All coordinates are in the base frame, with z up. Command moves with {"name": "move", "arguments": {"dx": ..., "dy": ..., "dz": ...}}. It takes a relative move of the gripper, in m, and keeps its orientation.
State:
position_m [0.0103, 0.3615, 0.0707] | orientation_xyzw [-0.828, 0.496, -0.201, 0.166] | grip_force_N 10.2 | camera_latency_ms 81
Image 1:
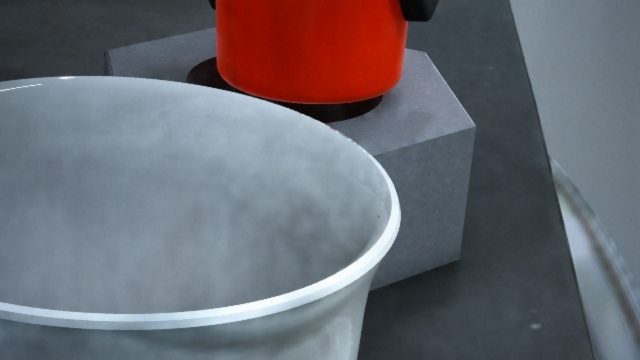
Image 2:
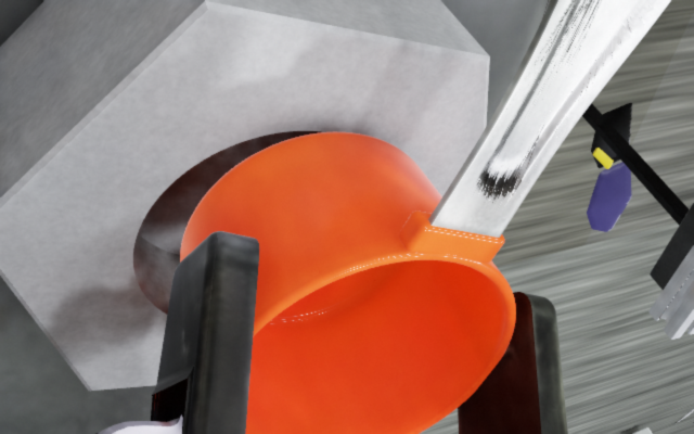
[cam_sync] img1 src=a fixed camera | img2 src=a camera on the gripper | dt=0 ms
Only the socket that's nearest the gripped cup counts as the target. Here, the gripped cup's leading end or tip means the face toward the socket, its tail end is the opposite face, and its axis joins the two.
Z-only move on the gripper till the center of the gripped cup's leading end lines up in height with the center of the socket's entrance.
{"name": "move", "arguments": {"dx": 0.0000, "dy": 0.0000, "dz": -0.0019}}
